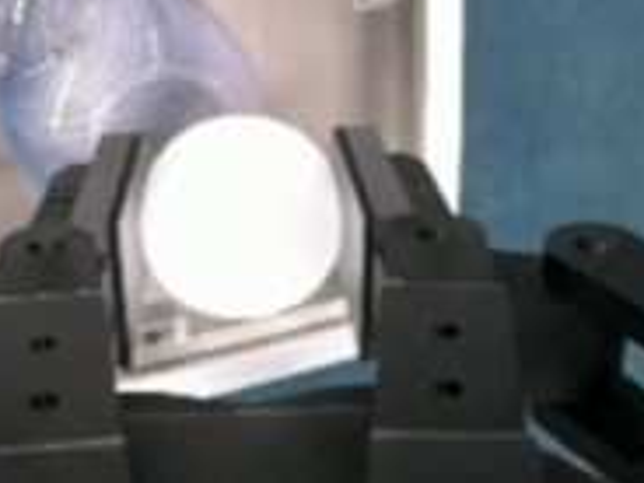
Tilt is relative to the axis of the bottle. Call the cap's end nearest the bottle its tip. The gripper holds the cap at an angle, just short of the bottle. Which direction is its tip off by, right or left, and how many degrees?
Right, 22.2 degrees

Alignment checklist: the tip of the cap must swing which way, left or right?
left

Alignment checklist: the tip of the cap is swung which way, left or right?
right
